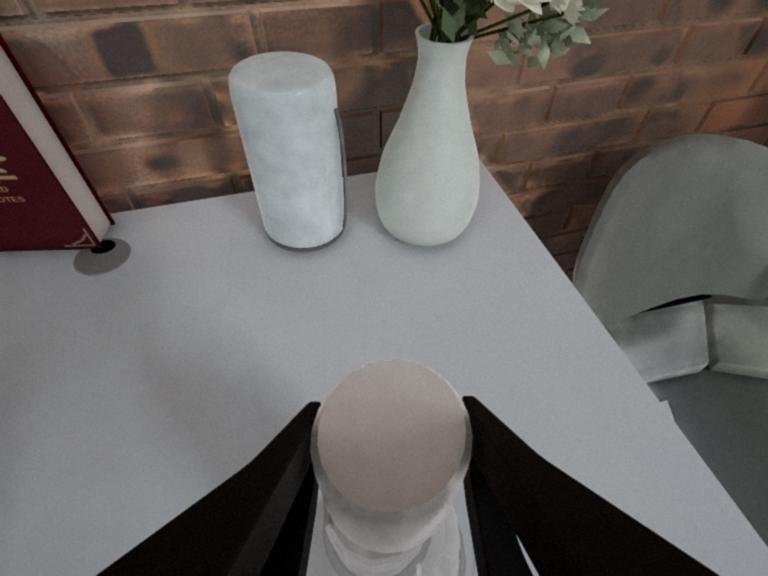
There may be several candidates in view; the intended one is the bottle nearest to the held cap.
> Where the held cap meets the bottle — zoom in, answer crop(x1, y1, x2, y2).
crop(270, 326, 520, 576)
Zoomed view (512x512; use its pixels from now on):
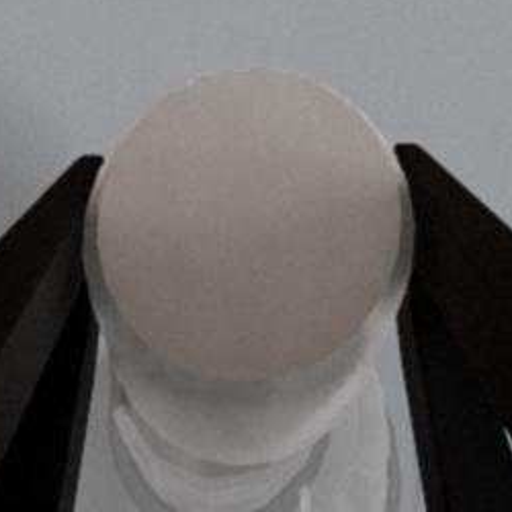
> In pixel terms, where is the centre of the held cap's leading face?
(246, 298)
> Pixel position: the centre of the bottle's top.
(221, 357)
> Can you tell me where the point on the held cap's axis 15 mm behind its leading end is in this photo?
(247, 258)
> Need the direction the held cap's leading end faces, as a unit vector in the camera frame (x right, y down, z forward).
[0.00, 0.65, 0.76]
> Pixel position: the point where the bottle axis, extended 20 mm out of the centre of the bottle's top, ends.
(222, 313)
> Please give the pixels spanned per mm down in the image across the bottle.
7.7
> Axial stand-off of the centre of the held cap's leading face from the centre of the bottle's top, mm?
Hard to tell from nearly end-on: roughly 2 to 16 mm. A look from the side would help.
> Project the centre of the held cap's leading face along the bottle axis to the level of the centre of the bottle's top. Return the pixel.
(243, 329)
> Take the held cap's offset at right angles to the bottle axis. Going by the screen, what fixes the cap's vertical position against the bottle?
Bring it lower
